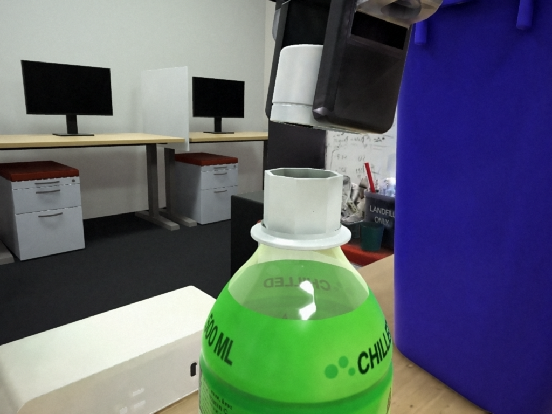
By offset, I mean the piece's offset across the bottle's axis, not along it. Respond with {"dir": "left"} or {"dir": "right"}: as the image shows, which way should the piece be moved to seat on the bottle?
{"dir": "left"}
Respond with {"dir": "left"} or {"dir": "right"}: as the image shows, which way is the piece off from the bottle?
{"dir": "right"}
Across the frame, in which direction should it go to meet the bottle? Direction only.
left
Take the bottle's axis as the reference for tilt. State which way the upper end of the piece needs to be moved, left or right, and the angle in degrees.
Left, 6.6 degrees
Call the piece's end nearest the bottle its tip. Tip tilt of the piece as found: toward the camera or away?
As found, the tip is tilted 3.6° toward the camera.
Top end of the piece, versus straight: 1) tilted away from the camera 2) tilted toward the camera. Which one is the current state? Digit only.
1
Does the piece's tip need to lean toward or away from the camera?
It needs to lean away from the camera.
